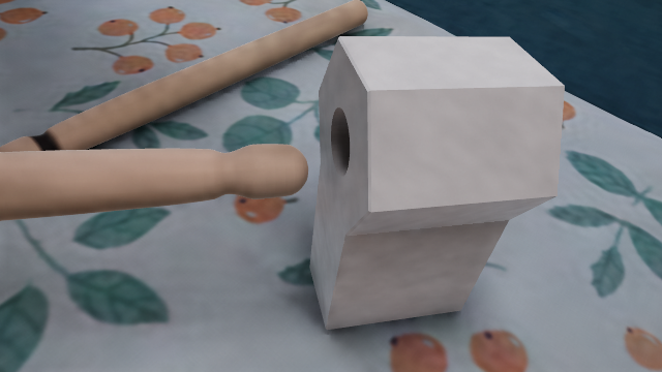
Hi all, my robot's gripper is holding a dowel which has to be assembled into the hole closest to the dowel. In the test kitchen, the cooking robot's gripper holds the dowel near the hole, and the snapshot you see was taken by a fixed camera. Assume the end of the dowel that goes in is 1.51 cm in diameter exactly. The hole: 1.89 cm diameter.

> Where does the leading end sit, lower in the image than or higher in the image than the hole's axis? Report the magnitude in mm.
7 mm lower
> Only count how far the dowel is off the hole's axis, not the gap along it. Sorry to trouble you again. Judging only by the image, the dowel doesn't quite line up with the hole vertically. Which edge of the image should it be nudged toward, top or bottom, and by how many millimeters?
Top, 7 mm
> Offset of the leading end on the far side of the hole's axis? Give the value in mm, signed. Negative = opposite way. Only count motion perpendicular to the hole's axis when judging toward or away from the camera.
7
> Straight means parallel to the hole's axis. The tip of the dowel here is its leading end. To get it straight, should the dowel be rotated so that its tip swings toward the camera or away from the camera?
Toward the camera
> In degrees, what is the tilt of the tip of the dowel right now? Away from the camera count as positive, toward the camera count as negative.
+2°
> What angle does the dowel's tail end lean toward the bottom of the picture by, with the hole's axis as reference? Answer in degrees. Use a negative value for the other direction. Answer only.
0
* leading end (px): [308, 168]
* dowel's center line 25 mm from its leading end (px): [218, 174]
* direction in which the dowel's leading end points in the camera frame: [0.96, -0.06, 0.27]
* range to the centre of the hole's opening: 13.7 cm
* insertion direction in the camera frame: [0.97, -0.07, 0.25]
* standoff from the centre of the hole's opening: 8 mm
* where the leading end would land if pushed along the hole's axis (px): [334, 167]
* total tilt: 2°
